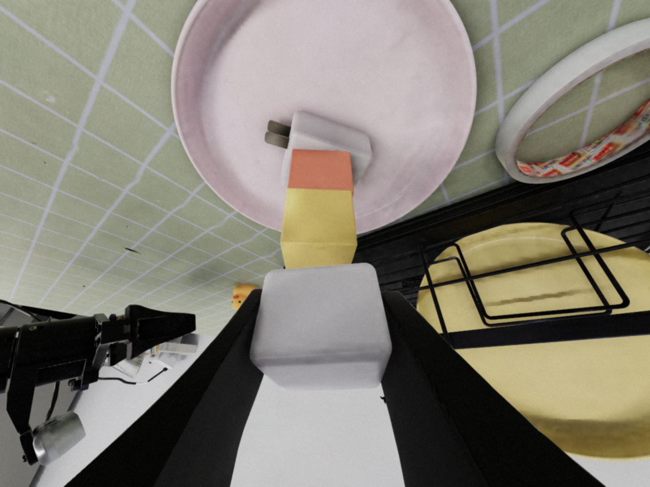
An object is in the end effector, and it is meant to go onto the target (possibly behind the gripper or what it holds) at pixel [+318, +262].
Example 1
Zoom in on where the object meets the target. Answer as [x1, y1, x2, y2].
[130, 107, 510, 487]
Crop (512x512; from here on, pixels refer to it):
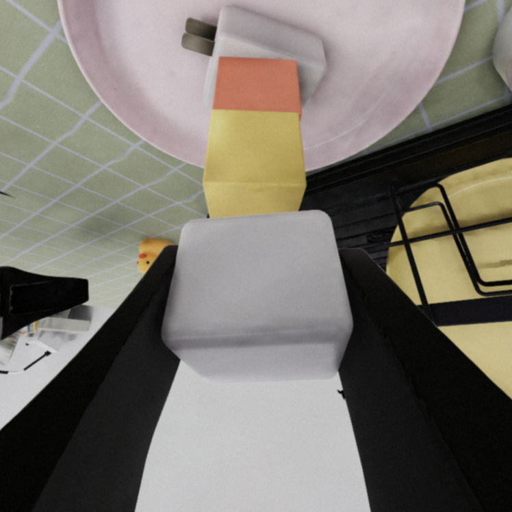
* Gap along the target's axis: 2.37 cm
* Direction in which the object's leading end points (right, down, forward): [-0.02, -0.72, 0.69]
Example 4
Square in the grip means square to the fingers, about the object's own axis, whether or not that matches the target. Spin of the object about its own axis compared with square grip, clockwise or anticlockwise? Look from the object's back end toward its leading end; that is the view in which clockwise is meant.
Anticlockwise
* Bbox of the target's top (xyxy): [201, 183, 307, 230]
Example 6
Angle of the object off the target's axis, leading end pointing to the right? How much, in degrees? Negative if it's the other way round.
-1
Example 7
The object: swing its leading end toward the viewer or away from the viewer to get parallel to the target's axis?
Toward
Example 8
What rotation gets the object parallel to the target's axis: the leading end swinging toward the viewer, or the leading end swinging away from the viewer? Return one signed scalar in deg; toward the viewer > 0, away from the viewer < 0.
+11
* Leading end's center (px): x=261, y=249
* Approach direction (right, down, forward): [0.00, -0.84, 0.55]
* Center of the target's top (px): x=253, y=210
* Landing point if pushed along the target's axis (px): x=261, y=175
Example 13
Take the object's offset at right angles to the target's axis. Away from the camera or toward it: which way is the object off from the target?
toward
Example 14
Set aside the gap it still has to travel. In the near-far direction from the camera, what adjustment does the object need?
Move it farther from the camera.
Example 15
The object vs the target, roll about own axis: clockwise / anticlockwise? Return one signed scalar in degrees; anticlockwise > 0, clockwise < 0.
+9
